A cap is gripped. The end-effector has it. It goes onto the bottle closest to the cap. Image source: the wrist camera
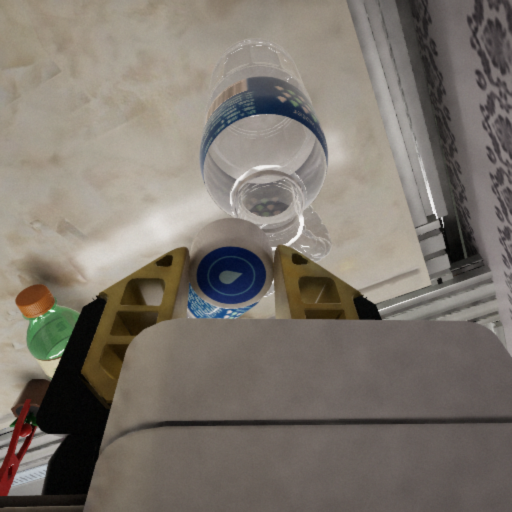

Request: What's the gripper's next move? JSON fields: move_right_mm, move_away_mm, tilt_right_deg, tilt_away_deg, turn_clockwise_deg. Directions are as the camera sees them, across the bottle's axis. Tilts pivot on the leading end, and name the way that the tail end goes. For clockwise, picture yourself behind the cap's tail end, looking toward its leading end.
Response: {"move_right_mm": 15.9, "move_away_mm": -3.9, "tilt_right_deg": -1, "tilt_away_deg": 9, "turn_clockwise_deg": 0}
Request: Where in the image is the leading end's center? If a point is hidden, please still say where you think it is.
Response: (231, 254)
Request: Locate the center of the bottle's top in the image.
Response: (271, 225)
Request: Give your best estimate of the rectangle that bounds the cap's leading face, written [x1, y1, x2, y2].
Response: [190, 217, 271, 287]
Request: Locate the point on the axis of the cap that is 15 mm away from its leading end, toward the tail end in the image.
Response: (231, 276)
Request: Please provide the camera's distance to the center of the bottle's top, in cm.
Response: 16.3 cm
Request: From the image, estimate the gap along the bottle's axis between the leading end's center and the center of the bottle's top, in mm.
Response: 11.7 mm
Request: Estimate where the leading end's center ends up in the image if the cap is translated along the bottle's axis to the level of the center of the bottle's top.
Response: (231, 235)
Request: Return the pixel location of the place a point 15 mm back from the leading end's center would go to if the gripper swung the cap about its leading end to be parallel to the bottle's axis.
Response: (231, 281)
